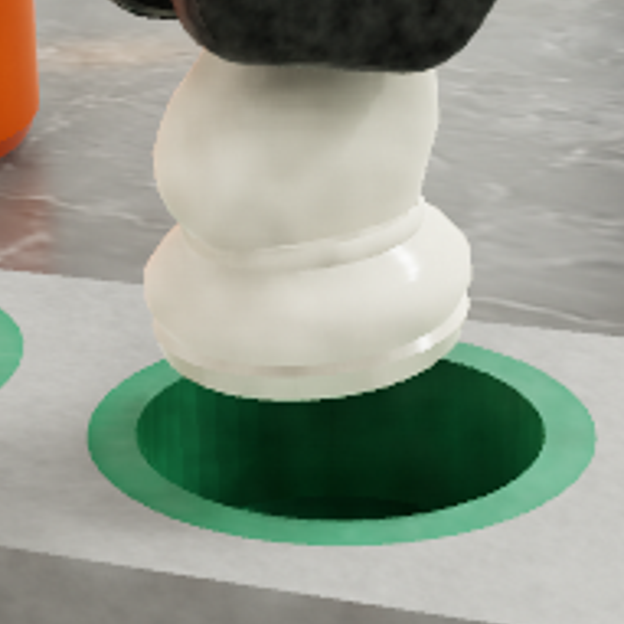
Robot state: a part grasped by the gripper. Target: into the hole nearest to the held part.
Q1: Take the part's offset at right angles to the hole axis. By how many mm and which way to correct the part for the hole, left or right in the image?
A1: 1.6 mm right

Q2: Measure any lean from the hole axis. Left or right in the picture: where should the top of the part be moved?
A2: Right
